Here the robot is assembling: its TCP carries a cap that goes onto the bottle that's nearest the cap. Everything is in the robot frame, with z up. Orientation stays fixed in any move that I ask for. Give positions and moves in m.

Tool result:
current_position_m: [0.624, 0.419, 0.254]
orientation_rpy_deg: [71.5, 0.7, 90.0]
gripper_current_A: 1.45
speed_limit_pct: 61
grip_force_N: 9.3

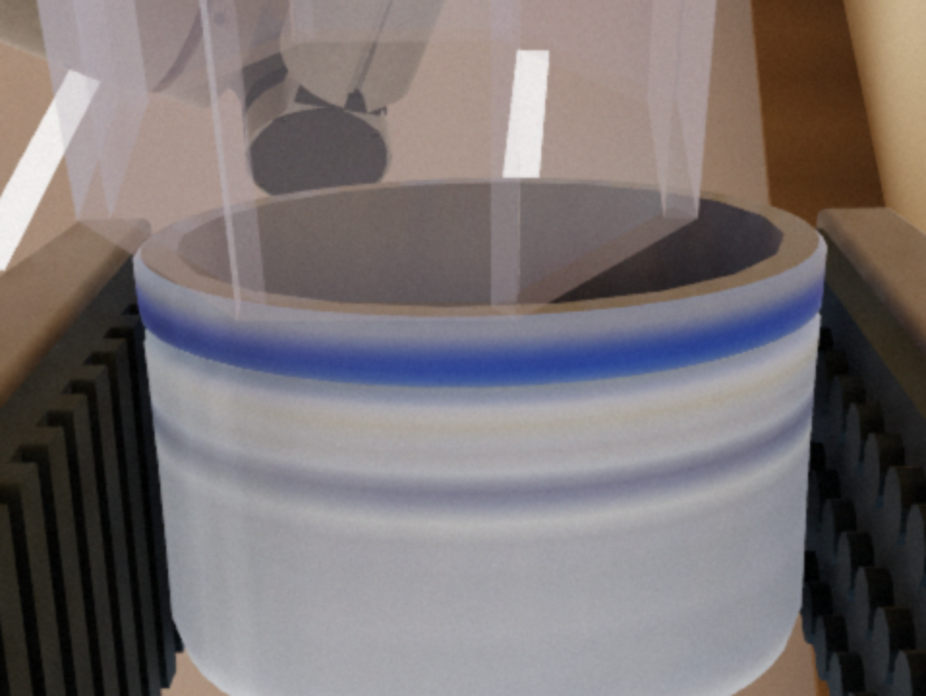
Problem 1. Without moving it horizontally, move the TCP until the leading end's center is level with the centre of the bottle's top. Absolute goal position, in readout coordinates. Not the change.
[0.624, 0.419, 0.247]
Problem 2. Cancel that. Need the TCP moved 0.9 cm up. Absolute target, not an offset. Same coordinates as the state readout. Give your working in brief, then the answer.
Now at [0.624, 0.419, 0.254]
Move by [0.000, 0.000, 0.009]
x: 0.624 + 0.000 = 0.624
y: 0.419 + 0.000 = 0.419
z: 0.254 + 0.009 = 0.263
Answer: [0.624, 0.419, 0.263]
